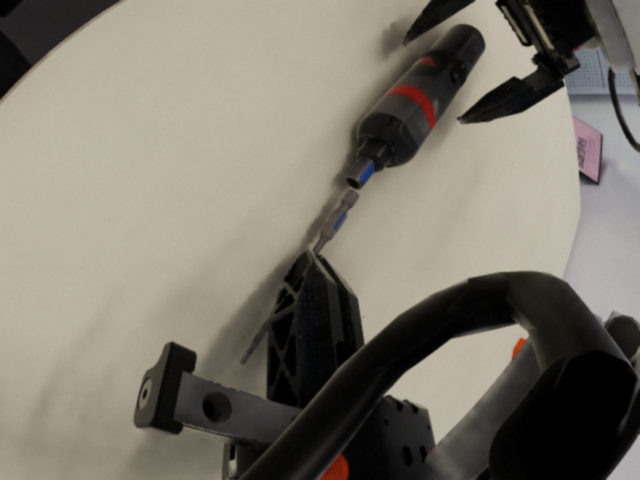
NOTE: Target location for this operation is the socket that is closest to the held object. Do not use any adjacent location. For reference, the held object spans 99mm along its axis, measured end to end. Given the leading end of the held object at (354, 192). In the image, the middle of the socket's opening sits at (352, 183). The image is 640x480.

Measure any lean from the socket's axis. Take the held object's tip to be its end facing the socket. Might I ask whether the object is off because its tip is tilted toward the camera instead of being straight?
Yes
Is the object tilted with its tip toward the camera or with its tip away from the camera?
It's tilted 5.6° with its tip toward the camera.
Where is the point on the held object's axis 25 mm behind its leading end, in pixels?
(326, 234)
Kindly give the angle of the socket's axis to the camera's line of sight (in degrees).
64.0°
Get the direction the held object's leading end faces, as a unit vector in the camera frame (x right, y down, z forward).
[0.54, -0.83, 0.14]
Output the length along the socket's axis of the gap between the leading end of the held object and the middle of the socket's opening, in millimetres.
3.7 mm
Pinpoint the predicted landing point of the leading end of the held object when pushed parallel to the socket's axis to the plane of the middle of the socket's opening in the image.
(358, 187)
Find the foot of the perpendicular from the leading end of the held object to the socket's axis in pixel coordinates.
(348, 188)
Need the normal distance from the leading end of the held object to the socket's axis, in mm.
3.6 mm
